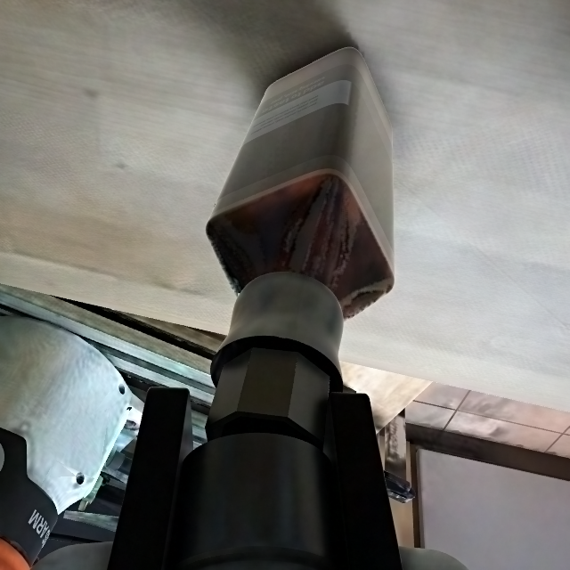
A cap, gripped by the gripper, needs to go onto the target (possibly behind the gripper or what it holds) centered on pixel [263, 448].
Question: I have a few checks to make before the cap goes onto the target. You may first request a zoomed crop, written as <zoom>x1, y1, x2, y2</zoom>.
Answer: <zoom>140, 320, 370, 550</zoom>
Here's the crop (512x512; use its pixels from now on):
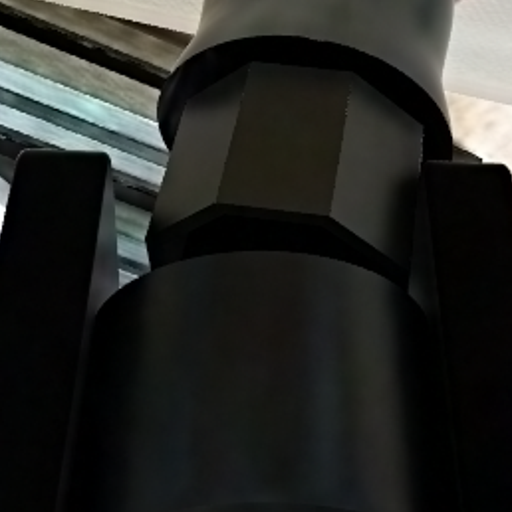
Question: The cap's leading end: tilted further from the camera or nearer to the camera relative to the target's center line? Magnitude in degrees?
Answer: 1 degree further
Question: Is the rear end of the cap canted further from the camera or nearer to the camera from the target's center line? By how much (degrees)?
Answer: 1 degree nearer
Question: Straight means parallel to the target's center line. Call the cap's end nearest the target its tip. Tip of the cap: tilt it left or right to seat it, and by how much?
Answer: Right by 10°
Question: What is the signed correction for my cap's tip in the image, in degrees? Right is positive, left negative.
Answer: 10°
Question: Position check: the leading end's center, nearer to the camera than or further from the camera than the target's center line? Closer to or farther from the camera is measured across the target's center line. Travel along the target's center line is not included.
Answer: Further
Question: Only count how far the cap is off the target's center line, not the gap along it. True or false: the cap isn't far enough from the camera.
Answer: False
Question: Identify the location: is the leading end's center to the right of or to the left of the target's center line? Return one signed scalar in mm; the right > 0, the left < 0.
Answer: -0.1
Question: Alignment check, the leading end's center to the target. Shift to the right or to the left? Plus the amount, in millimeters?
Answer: 0.1 mm right
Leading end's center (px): [262, 346]
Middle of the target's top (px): [275, 285]
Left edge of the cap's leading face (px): [88, 337]
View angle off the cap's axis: 62 degrees
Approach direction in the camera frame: [0.15, -0.66, 0.74]
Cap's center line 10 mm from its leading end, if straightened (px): [236, 474]
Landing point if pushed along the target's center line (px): [271, 299]
